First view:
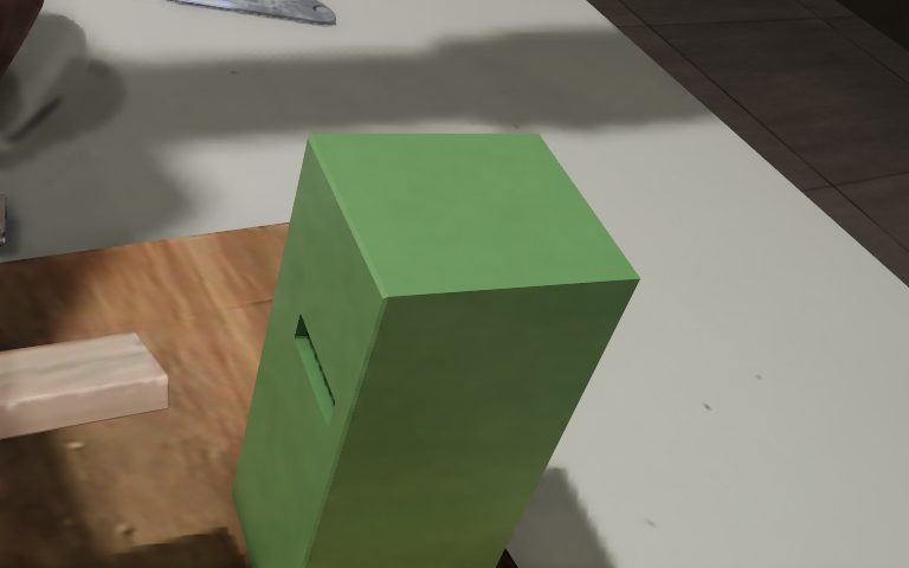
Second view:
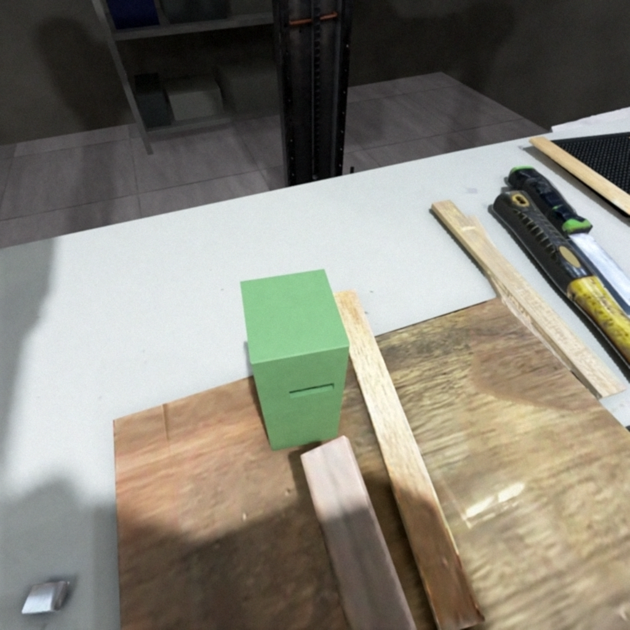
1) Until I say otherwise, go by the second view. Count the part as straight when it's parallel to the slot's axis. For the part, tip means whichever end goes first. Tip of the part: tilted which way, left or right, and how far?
4° to the left
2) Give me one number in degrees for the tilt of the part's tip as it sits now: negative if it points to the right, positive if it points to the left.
+4°
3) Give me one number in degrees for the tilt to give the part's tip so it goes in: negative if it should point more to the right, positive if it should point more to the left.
-4°
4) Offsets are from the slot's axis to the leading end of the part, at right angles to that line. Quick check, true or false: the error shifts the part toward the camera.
True
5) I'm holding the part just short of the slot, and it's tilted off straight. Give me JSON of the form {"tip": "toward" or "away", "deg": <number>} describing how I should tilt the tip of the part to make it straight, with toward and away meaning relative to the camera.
{"tip": "away", "deg": 2}
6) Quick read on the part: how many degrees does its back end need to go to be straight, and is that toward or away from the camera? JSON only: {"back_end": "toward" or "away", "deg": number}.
{"back_end": "toward", "deg": 2}
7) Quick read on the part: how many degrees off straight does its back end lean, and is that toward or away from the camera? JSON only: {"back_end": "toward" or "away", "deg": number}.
{"back_end": "away", "deg": 2}
